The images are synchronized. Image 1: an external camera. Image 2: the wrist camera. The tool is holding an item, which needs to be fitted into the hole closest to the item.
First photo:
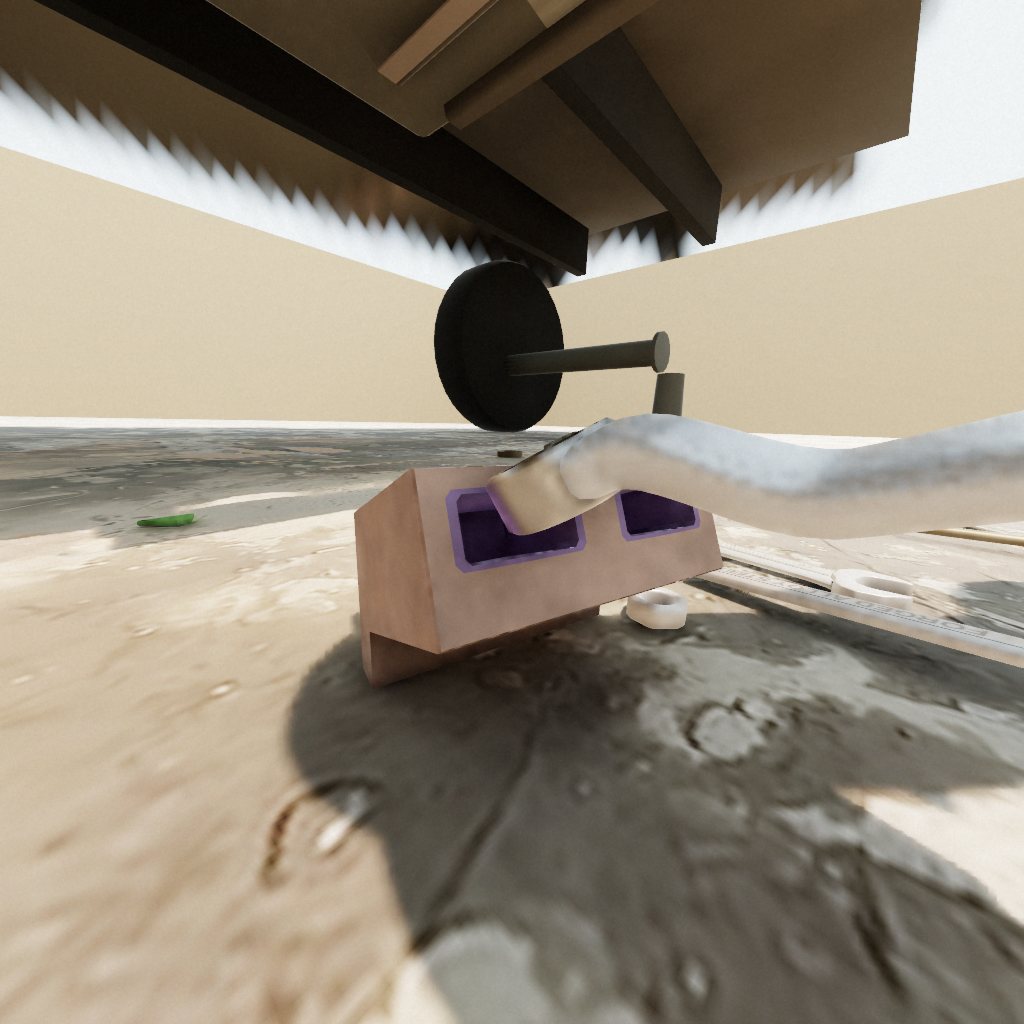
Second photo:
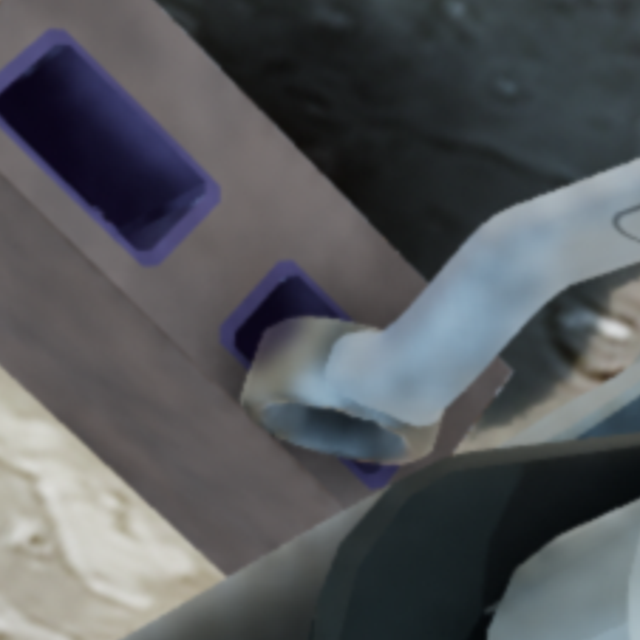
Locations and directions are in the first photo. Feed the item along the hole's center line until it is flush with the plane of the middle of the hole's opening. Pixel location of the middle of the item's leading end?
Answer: [519, 492]
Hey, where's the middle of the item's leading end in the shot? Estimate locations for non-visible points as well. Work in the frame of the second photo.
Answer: [302, 405]
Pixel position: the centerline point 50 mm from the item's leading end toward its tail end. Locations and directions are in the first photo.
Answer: [783, 394]
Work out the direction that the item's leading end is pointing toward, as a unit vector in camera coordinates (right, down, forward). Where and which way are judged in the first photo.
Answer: [-0.52, 0.16, 0.84]
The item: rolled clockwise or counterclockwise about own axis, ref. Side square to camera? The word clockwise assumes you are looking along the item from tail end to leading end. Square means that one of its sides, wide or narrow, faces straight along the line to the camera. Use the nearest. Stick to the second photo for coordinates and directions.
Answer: clockwise
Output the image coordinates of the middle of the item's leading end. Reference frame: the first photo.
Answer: [521, 491]
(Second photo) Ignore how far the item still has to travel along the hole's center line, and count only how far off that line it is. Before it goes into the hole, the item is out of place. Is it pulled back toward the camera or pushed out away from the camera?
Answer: Pulled back
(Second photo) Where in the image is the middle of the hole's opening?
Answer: [331, 374]
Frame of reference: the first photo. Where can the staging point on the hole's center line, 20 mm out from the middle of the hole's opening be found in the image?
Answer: [589, 505]
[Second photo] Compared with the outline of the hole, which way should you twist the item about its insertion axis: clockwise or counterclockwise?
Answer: Twist it clockwise.
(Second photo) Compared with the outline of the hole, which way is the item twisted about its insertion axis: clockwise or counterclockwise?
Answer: It's twisted counterclockwise.
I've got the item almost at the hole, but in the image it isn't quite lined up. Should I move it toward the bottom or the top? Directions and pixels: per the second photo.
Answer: top
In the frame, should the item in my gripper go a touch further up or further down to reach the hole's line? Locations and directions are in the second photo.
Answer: up
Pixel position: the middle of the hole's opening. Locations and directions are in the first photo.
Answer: [522, 522]
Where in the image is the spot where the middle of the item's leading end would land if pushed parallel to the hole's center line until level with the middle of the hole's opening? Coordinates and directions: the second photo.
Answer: [300, 406]
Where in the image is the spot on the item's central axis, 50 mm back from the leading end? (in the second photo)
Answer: [500, 344]
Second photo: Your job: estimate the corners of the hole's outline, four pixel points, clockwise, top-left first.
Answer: [292, 268], [428, 405], [370, 481], [227, 340]
